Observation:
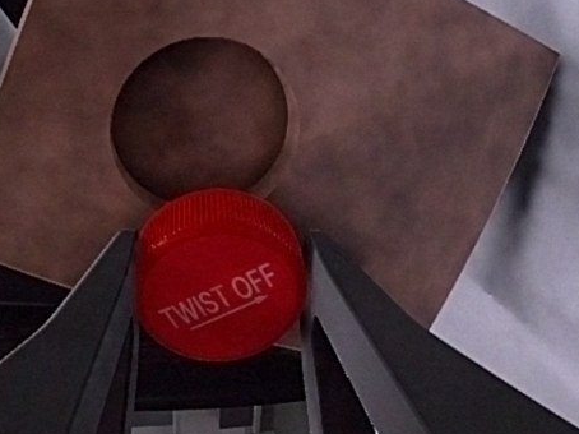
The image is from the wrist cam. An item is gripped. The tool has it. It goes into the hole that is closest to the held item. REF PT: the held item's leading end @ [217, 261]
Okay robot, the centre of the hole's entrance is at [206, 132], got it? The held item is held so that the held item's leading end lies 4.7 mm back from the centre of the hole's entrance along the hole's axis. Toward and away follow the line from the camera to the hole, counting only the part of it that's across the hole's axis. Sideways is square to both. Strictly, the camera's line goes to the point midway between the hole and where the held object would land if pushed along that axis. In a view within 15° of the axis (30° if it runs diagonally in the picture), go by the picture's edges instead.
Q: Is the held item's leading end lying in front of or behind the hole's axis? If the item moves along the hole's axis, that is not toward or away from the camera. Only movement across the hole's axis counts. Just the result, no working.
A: Behind

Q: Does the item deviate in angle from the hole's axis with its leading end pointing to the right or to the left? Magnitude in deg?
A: 8 degrees right
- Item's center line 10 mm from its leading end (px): [219, 291]
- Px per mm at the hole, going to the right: 5.7
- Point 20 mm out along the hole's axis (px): [226, 169]
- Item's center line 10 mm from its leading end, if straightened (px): [226, 288]
